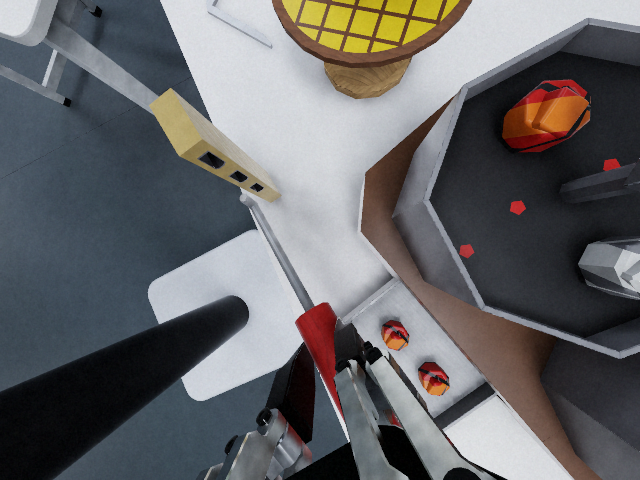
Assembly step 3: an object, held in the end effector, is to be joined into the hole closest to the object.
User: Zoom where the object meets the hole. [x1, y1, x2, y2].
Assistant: [190, 160, 320, 290]
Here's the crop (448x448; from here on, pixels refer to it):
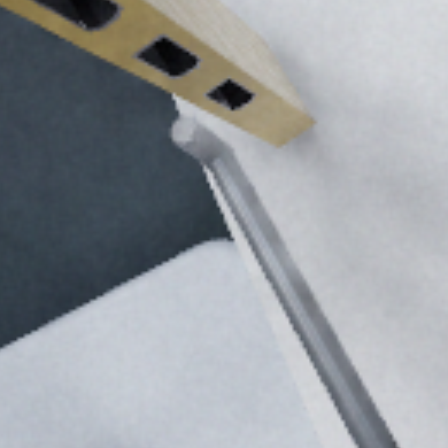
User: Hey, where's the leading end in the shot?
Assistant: (200, 135)
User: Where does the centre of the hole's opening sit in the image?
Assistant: (170, 58)
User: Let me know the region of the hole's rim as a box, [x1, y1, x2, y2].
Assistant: [137, 37, 197, 77]
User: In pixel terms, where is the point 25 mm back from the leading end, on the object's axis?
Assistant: (241, 212)
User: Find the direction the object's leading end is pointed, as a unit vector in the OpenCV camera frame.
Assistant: [-0.51, -0.77, 0.39]
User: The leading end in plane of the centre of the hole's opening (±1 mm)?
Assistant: No
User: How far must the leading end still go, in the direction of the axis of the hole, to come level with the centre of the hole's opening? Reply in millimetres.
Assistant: 15.7 mm
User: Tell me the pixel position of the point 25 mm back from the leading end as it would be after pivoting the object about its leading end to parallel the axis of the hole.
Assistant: (253, 222)
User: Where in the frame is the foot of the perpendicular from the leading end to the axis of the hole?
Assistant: (205, 114)
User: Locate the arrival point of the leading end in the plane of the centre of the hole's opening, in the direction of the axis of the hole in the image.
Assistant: (167, 81)
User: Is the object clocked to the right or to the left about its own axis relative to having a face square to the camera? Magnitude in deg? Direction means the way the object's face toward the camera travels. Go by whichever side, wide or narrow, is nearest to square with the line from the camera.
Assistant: 18 degrees left
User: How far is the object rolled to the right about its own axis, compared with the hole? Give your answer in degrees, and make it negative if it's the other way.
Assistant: 0
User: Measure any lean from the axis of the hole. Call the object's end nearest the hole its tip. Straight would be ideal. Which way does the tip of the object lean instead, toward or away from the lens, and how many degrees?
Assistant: Away from the lens, 18°
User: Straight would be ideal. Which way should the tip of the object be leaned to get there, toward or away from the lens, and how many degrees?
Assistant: Toward the lens, 18°
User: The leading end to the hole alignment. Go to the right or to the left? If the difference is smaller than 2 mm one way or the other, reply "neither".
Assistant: Right
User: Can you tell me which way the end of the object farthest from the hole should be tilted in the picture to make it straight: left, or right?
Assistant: Right
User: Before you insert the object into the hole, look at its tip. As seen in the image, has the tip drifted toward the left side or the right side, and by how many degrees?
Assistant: The right side, 2 degrees
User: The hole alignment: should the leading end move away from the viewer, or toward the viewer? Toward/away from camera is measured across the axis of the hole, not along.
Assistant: Toward
